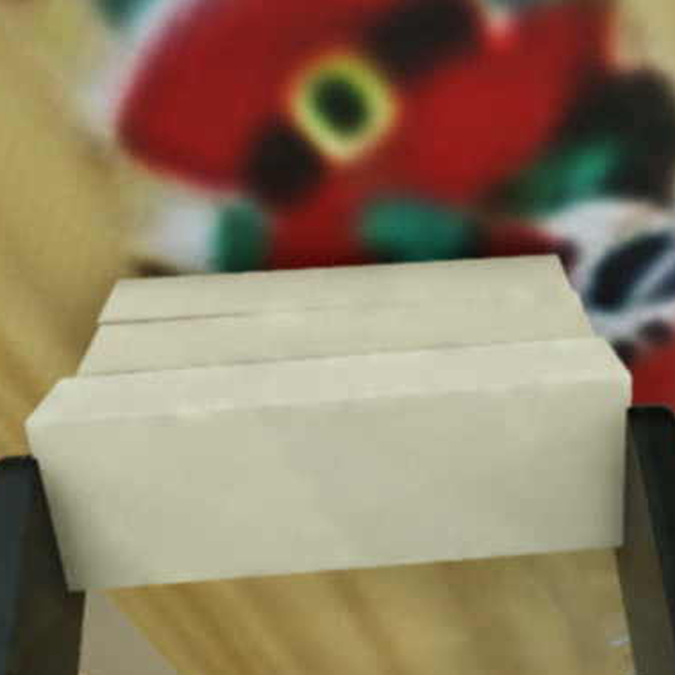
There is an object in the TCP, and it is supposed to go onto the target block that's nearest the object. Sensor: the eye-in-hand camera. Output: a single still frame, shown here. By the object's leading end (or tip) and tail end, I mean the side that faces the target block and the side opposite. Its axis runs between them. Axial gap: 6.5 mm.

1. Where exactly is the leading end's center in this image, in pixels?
[341, 437]
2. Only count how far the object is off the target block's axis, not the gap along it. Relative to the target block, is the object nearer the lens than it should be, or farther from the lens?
Nearer
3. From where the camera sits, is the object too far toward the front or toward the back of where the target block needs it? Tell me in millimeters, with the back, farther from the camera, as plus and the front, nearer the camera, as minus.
-2.4 mm
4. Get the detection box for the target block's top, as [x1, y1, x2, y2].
[70, 334, 599, 503]
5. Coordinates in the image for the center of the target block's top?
[343, 423]
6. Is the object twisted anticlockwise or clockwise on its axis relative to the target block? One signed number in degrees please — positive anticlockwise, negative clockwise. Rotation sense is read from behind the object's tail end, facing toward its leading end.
0
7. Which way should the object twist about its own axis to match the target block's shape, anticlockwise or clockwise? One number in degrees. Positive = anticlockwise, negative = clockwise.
0
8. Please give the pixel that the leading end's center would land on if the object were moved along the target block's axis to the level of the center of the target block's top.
[342, 410]
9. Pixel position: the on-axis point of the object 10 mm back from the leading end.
[339, 472]
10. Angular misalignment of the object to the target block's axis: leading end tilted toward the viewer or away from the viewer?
Away
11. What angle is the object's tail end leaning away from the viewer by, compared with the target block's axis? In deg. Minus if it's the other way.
-12
